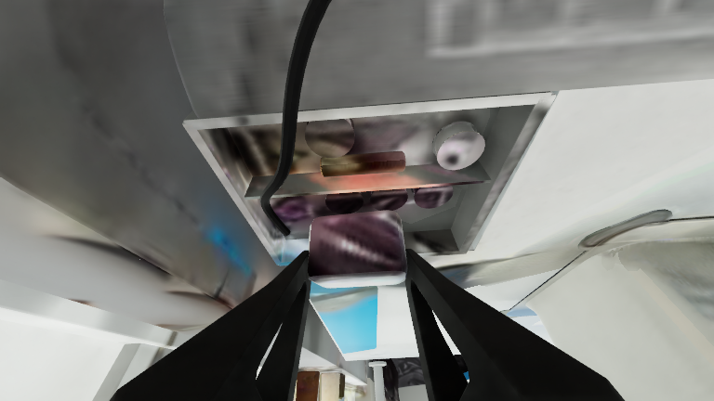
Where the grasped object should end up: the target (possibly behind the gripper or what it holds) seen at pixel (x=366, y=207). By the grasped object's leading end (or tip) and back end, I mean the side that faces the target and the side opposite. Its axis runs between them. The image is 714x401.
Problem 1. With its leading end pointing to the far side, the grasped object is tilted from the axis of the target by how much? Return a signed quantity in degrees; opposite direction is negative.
-13
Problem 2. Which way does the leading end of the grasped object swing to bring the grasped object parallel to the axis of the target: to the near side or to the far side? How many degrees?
far side, 13°
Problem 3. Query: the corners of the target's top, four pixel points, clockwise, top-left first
[253, 179], [477, 163], [450, 229], [285, 240]
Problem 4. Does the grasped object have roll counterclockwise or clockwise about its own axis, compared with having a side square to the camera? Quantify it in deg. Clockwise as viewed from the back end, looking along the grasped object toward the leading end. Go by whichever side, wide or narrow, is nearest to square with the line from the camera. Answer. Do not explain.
counterclockwise, 9°
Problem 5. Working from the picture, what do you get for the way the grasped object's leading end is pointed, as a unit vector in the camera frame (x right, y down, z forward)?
[-0.02, -0.86, 0.51]
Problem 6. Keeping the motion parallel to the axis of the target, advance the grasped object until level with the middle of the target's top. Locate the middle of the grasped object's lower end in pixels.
[356, 203]
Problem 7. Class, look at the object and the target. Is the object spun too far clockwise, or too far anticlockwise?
anticlockwise
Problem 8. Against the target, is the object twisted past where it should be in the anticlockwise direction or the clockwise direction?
anticlockwise
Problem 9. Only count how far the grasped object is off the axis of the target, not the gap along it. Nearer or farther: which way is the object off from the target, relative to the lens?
Nearer
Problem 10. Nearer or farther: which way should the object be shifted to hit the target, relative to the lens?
Farther
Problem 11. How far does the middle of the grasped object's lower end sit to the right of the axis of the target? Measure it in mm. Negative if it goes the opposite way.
-6
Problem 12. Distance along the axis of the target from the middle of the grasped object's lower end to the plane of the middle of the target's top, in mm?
15 mm
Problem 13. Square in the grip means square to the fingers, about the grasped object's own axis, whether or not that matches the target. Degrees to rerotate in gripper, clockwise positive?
+10°
